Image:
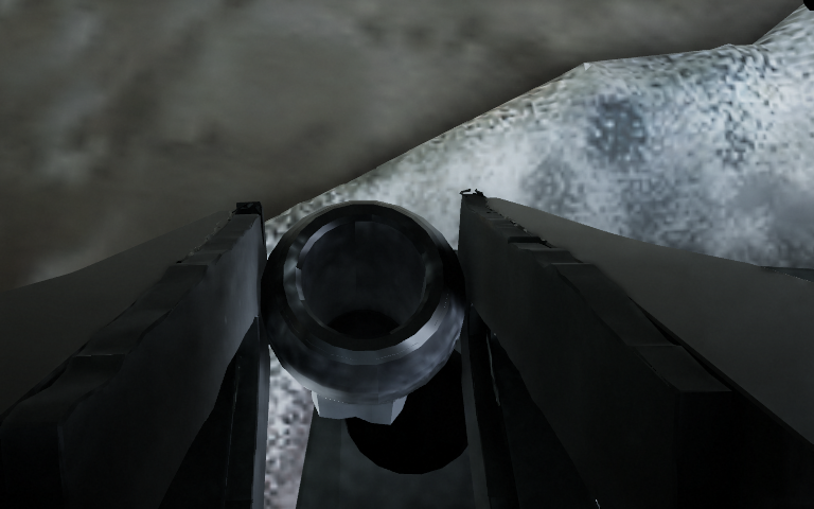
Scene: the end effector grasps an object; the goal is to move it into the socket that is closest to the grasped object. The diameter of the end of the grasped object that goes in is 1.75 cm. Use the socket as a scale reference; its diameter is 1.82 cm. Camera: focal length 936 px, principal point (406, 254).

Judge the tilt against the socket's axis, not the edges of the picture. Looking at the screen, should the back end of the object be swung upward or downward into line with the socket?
downward

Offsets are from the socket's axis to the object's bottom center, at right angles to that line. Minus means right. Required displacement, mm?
-6.5 mm

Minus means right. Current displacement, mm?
6.5 mm

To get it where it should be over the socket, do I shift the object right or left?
right

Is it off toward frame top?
Yes

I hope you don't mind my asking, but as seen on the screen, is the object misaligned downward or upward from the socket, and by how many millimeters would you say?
Upward, 4.3 mm

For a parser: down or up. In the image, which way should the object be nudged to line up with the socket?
down
